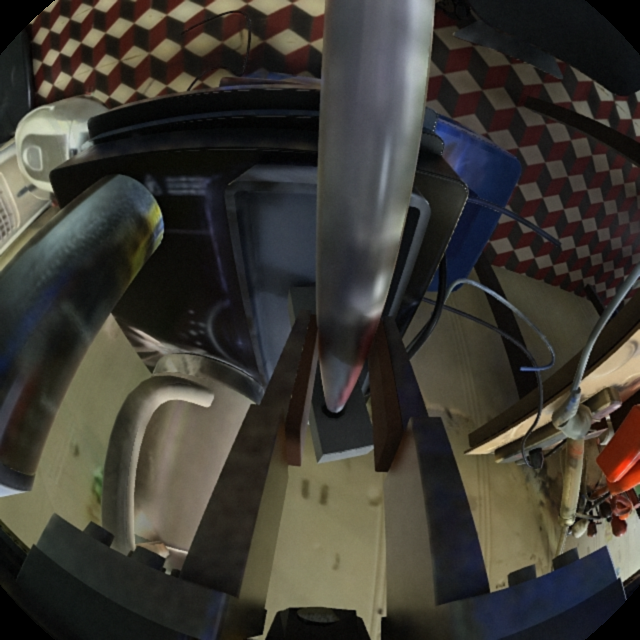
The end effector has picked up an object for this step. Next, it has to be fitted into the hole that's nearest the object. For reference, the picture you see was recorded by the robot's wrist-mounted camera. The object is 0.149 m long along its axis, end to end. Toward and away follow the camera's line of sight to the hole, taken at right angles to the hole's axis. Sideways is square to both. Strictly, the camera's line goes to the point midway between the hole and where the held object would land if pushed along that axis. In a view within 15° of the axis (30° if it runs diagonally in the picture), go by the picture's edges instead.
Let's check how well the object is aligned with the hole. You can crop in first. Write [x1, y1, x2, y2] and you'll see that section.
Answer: [290, 350, 390, 450]
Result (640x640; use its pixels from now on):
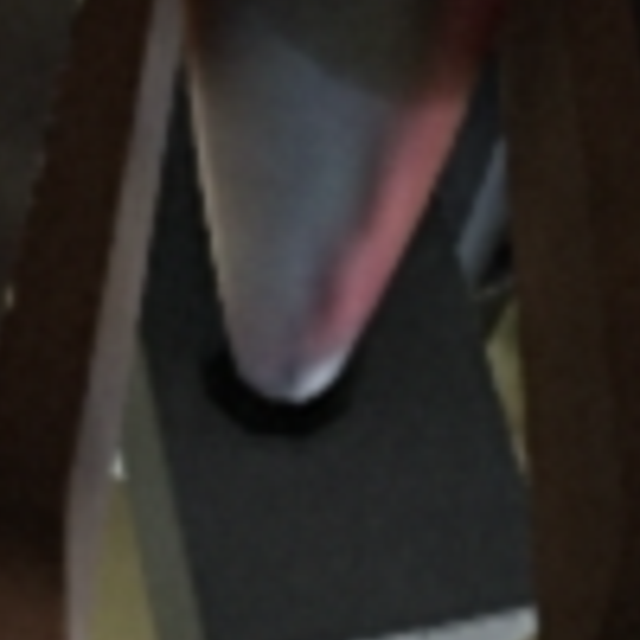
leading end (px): (287, 348)
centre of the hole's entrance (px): (280, 357)
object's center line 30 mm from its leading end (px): (325, 107)
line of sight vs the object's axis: 27 degrees
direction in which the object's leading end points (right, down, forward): [-0.03, 0.69, 0.73]
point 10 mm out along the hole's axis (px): (308, 299)
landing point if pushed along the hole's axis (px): (279, 364)
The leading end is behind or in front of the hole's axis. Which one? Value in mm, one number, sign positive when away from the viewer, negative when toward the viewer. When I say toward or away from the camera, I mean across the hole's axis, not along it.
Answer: -0.5
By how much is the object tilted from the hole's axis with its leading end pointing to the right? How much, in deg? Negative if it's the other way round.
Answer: 7
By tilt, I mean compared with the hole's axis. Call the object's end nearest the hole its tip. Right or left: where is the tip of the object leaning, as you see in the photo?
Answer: right
